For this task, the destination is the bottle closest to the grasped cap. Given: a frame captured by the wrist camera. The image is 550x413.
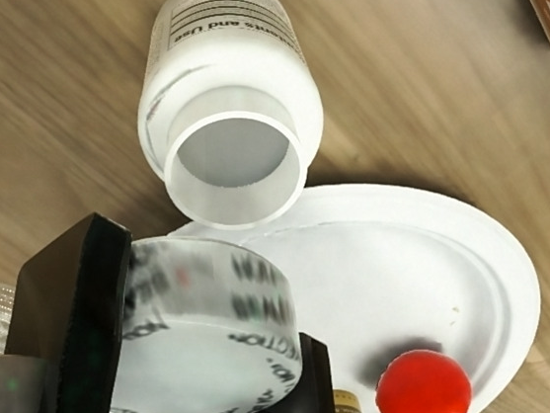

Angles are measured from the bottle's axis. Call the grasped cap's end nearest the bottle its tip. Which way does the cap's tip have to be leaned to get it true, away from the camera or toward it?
Away
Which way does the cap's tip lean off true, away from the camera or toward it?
Toward
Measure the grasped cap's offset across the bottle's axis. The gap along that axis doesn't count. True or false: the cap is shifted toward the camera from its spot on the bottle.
False
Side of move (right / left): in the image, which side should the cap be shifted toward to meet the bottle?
Right
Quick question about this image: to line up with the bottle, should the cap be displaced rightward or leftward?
It should be displaced rightward.
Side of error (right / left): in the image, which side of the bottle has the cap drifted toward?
Left
